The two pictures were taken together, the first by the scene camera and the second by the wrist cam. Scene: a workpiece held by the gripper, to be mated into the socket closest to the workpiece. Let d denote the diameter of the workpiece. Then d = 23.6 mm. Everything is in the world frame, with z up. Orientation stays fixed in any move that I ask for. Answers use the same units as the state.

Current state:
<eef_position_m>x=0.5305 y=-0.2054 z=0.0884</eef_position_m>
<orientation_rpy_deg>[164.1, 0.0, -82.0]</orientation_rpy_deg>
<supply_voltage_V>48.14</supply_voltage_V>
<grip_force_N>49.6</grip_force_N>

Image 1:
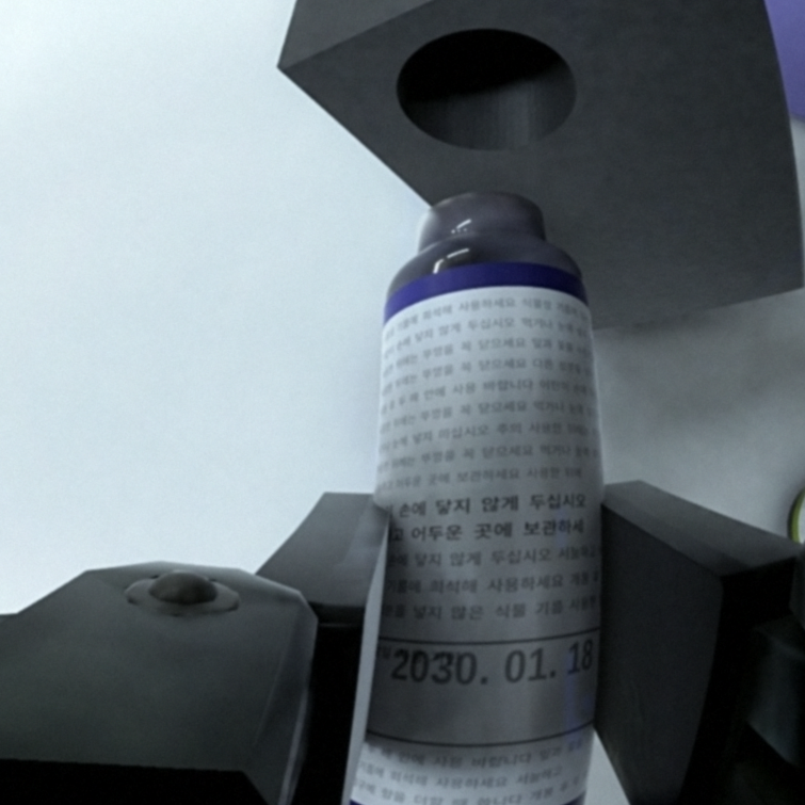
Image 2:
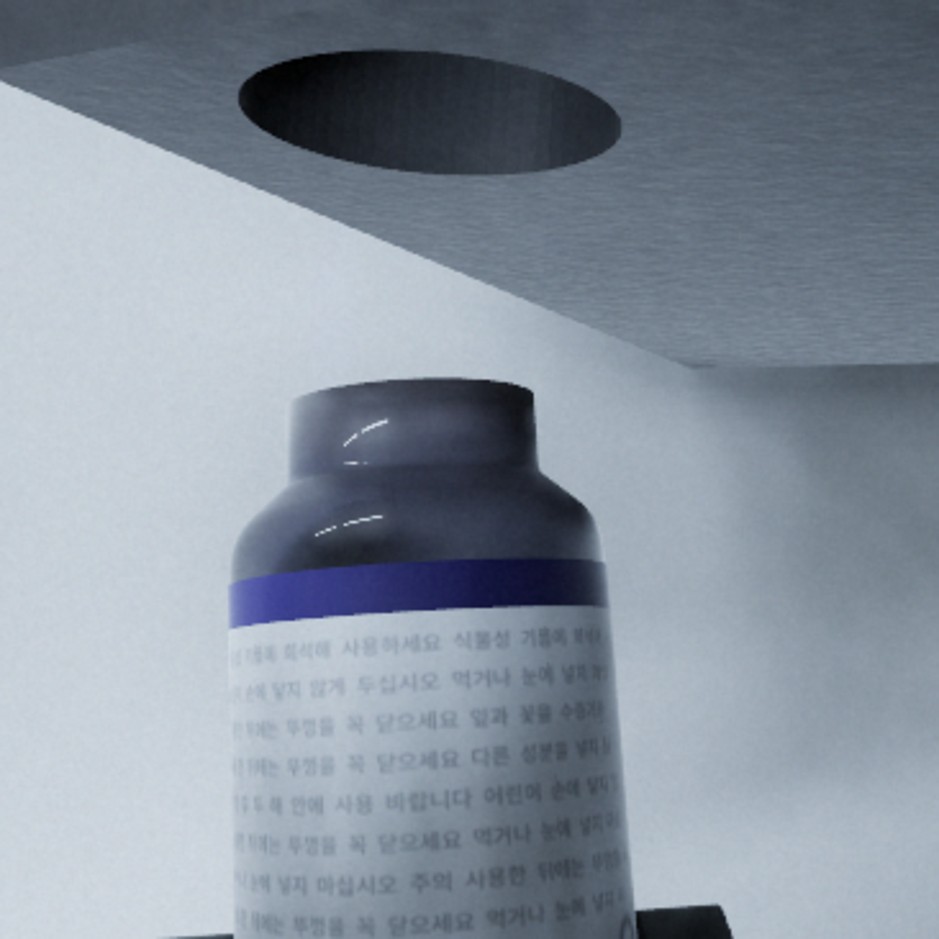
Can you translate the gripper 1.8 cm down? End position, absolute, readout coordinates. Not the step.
x=0.5305 y=-0.2054 z=0.0704

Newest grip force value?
49.6 N
